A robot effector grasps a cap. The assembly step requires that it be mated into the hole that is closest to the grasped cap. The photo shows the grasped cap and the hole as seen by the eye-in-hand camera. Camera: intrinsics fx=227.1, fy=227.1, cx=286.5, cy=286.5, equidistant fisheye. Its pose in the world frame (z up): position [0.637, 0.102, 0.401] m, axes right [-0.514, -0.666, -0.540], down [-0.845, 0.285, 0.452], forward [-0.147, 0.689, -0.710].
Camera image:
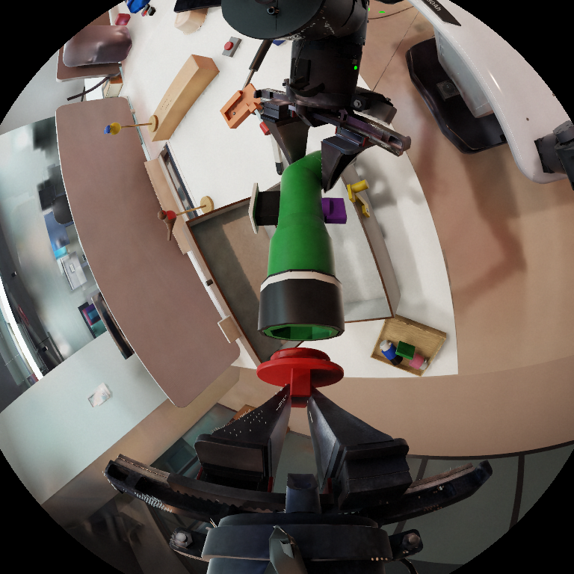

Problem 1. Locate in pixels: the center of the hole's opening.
(301, 333)
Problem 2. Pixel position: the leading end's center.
(300, 359)
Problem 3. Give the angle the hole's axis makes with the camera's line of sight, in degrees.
78°
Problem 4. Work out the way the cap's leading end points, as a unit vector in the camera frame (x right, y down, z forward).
[0.05, -0.77, 0.64]
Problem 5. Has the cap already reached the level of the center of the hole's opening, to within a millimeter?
no
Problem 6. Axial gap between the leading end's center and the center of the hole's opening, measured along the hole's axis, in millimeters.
18.3 mm
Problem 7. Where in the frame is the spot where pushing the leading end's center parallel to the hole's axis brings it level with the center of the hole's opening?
(300, 333)
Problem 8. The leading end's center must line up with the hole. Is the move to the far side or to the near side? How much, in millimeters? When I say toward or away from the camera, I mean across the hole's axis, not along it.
Unclear from this view: somewhere between 1.0 mm to the near side and 14.0 mm to the far side. I'd look again from closer, or from another side.
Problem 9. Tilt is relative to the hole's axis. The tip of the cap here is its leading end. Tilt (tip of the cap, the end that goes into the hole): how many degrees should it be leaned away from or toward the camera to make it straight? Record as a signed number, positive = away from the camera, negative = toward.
-16°
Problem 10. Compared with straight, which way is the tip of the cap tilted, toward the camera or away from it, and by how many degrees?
Away from the camera, 16°
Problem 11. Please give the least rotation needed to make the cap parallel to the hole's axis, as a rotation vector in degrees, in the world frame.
[-8, -12, -8]
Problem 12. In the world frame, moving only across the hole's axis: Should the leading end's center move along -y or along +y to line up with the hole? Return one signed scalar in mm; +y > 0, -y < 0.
1.2
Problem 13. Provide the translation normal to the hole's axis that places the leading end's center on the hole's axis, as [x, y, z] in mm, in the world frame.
[-1.1, 1.2, -1.1]
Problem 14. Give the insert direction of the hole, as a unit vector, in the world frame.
[0.70, 0.00, -0.71]
